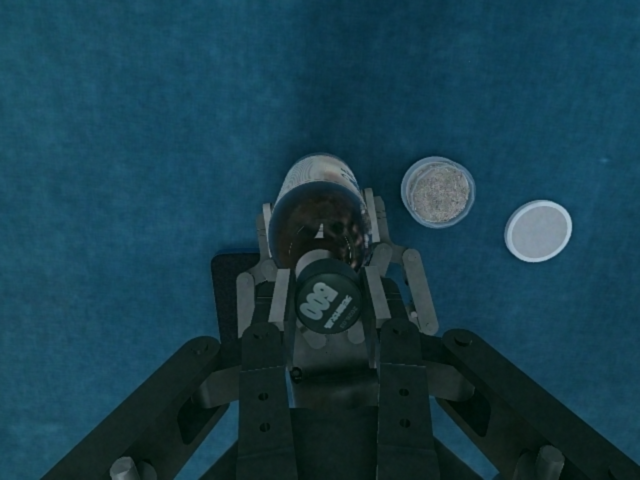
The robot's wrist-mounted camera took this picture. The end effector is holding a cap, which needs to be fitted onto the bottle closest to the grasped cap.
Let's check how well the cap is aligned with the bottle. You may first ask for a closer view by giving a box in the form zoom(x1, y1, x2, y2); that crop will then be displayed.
zoom(260, 200, 410, 350)
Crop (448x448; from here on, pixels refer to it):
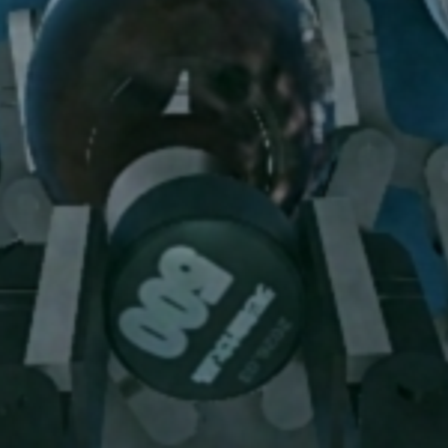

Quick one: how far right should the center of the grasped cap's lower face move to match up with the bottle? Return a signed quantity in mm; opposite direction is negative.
-3.5

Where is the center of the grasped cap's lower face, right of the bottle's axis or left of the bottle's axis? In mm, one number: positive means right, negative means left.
3.5

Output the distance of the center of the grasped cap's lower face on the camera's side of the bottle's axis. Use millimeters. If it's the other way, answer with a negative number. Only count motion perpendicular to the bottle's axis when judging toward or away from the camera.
2.8

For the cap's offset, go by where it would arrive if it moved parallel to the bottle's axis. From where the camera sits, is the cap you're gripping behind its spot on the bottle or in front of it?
In front
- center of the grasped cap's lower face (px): (202, 263)
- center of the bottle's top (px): (179, 216)
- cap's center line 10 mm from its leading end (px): (204, 295)
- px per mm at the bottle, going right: 6.1
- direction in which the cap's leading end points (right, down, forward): [0.00, -0.33, 0.95]
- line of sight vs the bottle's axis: 24°
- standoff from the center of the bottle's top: 23.2 mm
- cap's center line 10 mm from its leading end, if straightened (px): (204, 295)
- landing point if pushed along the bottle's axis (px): (200, 200)
